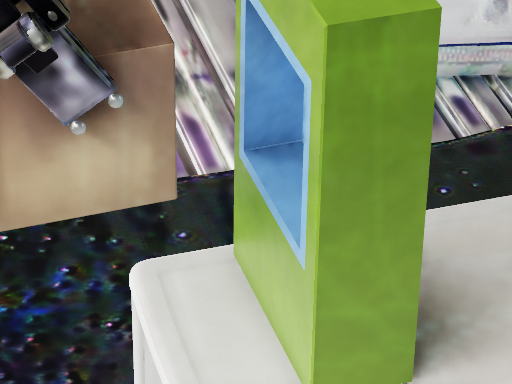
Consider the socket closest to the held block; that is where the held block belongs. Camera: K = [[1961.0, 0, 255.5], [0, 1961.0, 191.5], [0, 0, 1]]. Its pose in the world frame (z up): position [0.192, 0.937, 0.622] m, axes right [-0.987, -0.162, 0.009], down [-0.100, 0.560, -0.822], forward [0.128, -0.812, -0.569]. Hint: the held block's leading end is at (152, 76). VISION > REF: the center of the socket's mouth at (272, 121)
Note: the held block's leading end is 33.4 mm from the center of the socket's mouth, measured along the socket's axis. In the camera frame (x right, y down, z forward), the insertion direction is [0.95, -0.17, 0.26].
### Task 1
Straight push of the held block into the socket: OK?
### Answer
No. Move the held block 20.5 mm toward the bottom of the picture and 14.4 mm to the near side. Then slide it straight in.
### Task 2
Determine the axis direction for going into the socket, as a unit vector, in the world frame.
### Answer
[-0.89, -0.46, 0.00]
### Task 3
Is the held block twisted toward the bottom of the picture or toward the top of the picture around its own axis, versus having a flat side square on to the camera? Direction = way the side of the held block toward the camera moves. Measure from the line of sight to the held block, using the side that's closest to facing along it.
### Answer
Down
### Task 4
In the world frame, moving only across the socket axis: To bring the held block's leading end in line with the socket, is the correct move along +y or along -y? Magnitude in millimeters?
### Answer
20.6 mm +y
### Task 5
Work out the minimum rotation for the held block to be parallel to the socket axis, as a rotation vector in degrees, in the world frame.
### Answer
[0, 0, 0]
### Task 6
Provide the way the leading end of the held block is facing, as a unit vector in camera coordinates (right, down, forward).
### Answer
[0.95, -0.18, 0.26]
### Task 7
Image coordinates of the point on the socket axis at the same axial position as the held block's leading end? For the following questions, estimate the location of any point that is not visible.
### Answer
(172, 138)
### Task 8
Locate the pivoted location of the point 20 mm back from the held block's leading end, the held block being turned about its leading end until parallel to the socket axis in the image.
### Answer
(92, 86)
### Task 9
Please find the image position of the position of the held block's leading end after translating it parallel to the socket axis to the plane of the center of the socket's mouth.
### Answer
(250, 60)
